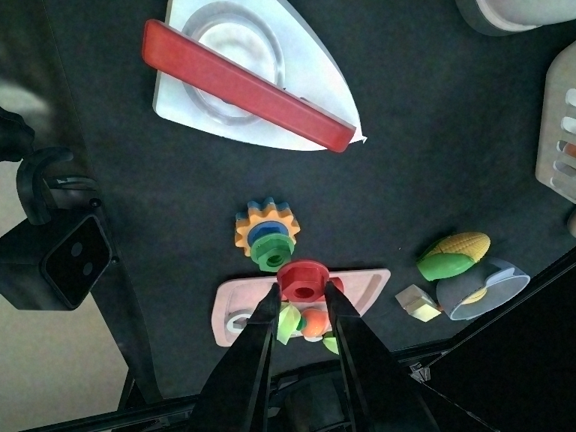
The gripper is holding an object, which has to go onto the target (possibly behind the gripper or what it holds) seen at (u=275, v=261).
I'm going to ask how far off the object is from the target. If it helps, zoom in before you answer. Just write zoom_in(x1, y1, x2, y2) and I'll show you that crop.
zoom_in(220, 190, 350, 320)
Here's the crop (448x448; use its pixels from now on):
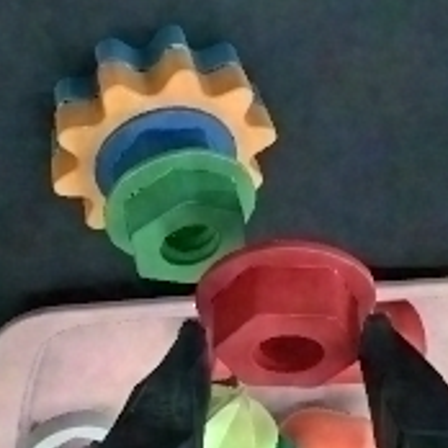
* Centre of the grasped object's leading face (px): (284, 294)
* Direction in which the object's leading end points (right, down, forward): [0.00, -0.66, 0.75]
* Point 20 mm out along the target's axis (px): (210, 326)
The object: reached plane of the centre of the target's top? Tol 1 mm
No
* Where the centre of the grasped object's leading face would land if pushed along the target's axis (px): (258, 218)
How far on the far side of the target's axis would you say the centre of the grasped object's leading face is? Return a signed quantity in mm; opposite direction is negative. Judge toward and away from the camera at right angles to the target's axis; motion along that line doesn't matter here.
-2
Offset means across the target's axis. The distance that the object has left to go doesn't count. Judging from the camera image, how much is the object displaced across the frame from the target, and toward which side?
15 mm toward the right
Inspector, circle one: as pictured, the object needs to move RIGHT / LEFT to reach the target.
Left
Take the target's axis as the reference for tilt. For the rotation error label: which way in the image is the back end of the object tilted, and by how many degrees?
Left, 14°
